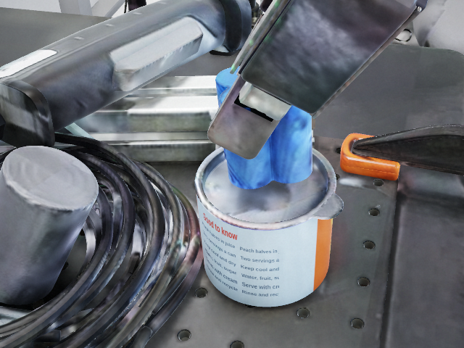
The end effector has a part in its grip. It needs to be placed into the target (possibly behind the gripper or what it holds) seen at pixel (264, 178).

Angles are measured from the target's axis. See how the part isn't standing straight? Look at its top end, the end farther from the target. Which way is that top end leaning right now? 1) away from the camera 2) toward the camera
1

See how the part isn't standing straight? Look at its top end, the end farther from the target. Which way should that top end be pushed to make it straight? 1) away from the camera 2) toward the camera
2

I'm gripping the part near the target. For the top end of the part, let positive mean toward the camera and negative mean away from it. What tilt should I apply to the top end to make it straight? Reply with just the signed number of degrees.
3

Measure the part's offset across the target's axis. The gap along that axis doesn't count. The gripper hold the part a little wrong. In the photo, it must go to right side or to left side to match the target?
Left side

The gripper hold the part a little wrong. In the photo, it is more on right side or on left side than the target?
Right side

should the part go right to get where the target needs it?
no

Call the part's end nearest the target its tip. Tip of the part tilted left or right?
Right

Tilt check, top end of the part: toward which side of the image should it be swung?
Right
